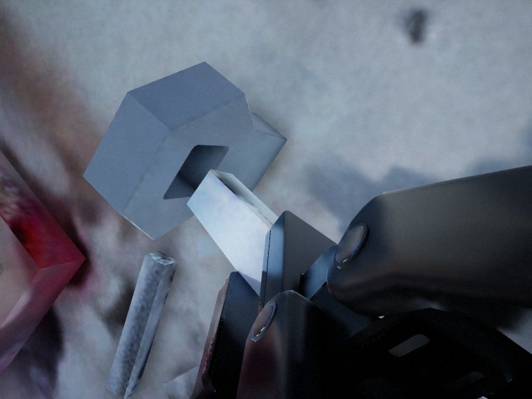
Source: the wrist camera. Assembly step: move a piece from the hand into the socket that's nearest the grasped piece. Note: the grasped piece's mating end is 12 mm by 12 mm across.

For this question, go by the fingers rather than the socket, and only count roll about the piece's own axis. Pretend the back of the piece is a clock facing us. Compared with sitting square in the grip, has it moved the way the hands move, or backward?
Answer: It has moved the way the hands move, 6°.

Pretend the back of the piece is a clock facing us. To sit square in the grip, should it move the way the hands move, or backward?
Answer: It should move backward, 6°.

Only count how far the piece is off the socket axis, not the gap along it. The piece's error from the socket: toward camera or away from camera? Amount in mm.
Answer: Toward camera, 3.2 mm.

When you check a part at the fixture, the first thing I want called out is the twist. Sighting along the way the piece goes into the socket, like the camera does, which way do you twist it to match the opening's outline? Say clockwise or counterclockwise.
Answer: counterclockwise

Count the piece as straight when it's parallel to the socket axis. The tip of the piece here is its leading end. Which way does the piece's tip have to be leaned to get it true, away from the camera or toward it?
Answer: Toward

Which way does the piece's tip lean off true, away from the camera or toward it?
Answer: Away

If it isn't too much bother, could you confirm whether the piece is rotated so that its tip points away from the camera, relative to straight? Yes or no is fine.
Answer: Yes

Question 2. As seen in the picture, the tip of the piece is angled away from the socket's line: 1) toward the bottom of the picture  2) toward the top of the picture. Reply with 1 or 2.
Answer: 2

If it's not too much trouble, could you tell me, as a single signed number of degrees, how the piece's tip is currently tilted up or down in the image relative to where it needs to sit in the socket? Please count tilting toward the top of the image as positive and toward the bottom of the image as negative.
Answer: +5°

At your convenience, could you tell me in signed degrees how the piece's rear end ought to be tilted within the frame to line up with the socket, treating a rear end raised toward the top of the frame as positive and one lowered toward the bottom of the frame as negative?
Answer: +5°
